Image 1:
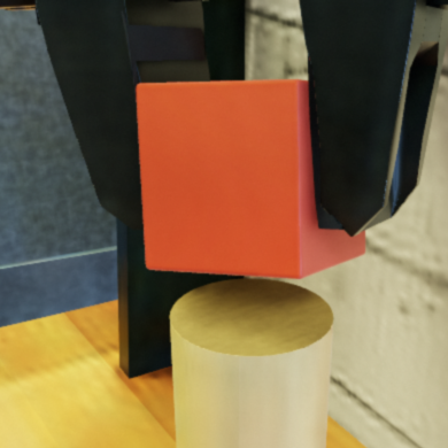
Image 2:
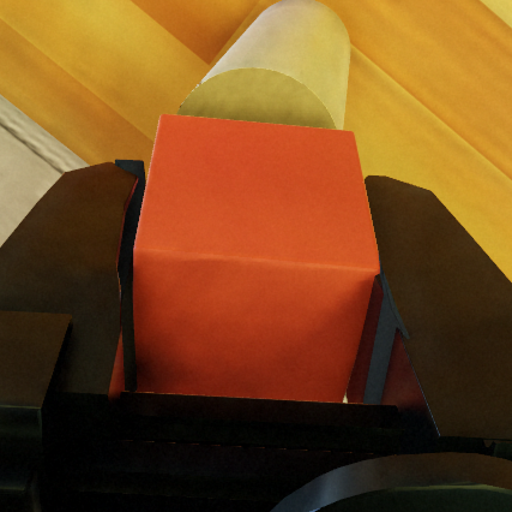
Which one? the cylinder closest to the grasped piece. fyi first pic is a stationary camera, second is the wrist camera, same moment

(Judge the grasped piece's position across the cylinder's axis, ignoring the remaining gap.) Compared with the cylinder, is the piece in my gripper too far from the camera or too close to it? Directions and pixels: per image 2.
It's too far from the camera.

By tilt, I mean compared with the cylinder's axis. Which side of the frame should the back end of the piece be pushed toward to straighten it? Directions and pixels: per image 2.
Left

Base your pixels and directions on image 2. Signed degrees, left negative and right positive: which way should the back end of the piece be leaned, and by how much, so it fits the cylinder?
-13°

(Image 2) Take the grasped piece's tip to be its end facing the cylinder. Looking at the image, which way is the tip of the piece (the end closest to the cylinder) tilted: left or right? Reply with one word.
left

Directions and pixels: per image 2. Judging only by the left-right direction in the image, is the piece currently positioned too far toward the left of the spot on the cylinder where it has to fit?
No

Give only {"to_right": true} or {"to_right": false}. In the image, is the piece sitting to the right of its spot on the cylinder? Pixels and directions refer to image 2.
{"to_right": true}

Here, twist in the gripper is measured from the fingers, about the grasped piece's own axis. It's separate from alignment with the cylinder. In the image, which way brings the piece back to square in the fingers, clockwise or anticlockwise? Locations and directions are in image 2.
anticlockwise

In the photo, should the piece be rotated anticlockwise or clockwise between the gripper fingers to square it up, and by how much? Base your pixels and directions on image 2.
It should be rotated 3° anticlockwise between the fingers.

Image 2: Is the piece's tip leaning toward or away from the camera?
It's leaning toward the camera.

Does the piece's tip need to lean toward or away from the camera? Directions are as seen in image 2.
It needs to lean away from the camera.
